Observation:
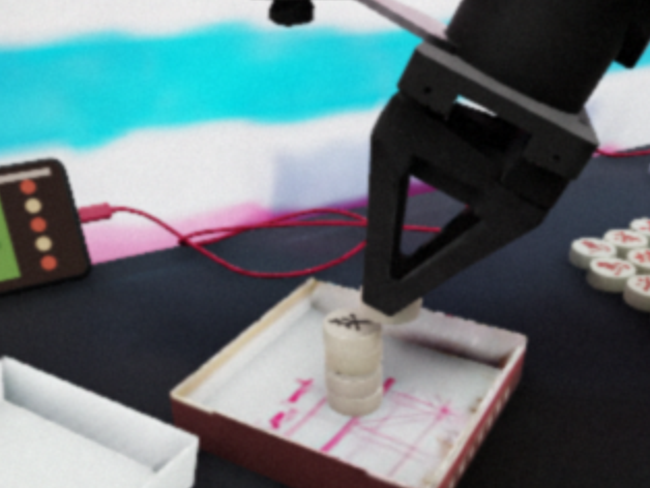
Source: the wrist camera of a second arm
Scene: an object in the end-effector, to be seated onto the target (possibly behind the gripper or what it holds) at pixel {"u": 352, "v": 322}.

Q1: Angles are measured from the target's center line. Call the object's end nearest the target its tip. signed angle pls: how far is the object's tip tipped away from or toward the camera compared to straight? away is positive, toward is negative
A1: -6°

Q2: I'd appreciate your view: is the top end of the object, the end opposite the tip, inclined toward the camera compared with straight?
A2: No

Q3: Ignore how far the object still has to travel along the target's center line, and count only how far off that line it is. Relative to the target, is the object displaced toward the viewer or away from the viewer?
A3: Toward the viewer

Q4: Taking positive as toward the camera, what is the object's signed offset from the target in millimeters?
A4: +3 mm

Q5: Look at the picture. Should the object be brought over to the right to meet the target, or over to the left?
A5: left

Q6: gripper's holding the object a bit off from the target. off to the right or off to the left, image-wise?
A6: to the right
